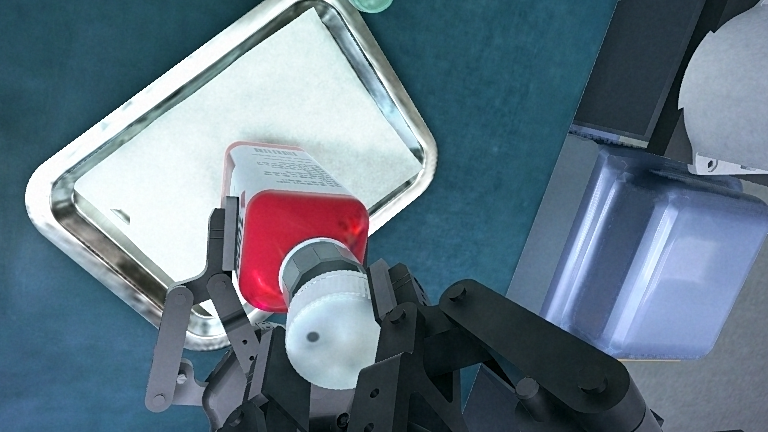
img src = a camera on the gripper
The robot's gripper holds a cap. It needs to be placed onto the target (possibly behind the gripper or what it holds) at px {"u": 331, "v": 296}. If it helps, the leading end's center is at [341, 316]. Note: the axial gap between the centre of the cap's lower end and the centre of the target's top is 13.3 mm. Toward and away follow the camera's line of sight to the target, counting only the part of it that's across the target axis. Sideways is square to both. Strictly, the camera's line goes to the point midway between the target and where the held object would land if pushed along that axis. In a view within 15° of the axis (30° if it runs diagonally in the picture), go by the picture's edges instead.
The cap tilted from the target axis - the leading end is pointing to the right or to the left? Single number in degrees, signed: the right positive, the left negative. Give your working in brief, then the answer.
Leading end at [341, 316]
10 mm back along its center line: [343, 332]
If it were straight, that would be at [349, 330]
The difference has a component of 6.2 px to the left
At about 2.79 px/mm, that's 6.2 / 2.79 = 2.2 mm
Its tail end leans asin(2.2 / 10) = 13° that way, so its leading end points to the right
So: +13

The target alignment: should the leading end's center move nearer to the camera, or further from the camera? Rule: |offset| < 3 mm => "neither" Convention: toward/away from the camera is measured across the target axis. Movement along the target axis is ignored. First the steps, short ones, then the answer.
Leading end at [341, 316], target at [331, 296]
Gap along the axis ≈ 13.3 mm
Pushed straight on, it lands at [332, 300]
Its miss has a component of 3.8 px further from the camera
Scale that way ≈ 2.08 px/mm
Offset = 3.8 / 2.08 = 1.8 mm
So: neither
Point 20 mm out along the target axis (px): [345, 322]
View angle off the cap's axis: 33 degrees
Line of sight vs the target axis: 33 degrees
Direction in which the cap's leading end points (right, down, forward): [-0.13, -0.36, 0.92]
